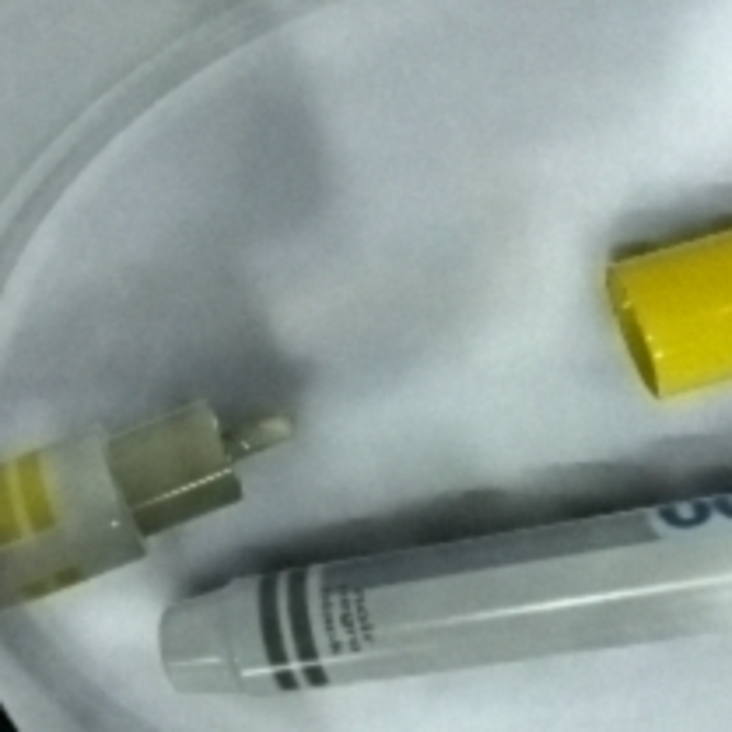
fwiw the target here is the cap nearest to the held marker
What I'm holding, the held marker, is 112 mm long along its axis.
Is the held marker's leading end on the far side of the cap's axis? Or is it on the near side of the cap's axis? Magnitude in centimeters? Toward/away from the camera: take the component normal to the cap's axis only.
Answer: Can't tell exactly from this view: somewhere between 1.60 cm to the near side and 0.50 cm to the near side. A closer look or another angle would help.

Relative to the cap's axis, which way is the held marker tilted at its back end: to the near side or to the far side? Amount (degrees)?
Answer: near side, 7 degrees

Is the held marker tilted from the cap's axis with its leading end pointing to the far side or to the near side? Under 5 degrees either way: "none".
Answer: far side

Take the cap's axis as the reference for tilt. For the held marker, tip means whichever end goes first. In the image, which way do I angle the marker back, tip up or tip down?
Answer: Tip down

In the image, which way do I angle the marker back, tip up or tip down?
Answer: Tip down
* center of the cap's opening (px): (632, 331)
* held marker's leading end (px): (295, 420)
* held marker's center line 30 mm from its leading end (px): (28, 525)
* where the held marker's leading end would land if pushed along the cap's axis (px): (641, 322)
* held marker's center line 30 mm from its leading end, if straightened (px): (29, 496)
